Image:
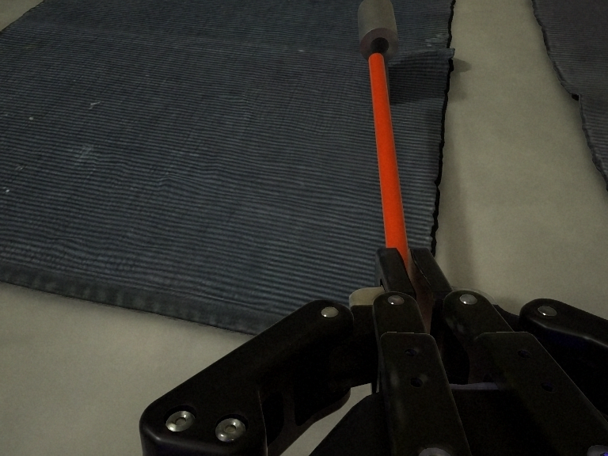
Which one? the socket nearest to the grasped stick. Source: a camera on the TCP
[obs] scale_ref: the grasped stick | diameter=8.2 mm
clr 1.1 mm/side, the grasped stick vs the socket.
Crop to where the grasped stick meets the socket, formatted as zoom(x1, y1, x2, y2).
zoom(340, 10, 440, 110)
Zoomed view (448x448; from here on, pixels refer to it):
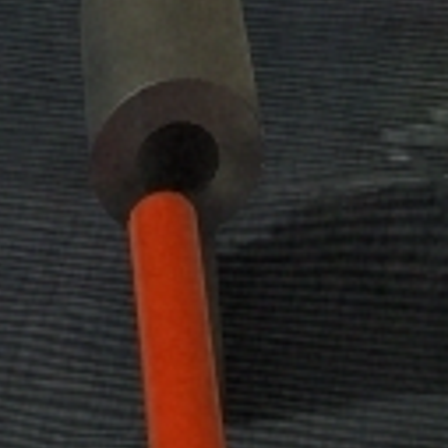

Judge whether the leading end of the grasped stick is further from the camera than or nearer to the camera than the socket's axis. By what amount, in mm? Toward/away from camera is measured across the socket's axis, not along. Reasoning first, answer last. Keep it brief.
Leading end at [162, 220], socket at [177, 162]
Gap along the axis ≈ 11.6 mm
Pushed straight in, it lands at [156, 170]
Its miss has a component of 3.9 px further from the camera
Scale that way ≈ 7.54 px/mm
Offset = 3.9 / 7.54 = 0.5 mm
=> 0.5 mm further

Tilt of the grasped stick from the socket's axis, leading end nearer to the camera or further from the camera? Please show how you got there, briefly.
If it were straight, the grasped stick would be seen about 30° from end-on
It's seen about 35° from end-on
Its back end leans 35 - 30 = 5° further from the camera, so its leading end points nearer to the camera
=> Nearer

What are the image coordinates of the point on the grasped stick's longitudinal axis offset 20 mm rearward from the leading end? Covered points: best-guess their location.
[173, 324]

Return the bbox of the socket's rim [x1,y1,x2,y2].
[134, 121, 219, 201]

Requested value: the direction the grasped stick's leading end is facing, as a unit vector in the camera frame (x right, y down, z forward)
[0.02, -0.81, 0.59]

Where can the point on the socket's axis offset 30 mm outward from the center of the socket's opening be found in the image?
[193, 297]

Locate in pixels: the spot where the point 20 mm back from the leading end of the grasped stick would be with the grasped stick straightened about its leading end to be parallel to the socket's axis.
[172, 313]

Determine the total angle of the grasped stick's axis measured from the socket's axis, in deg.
4
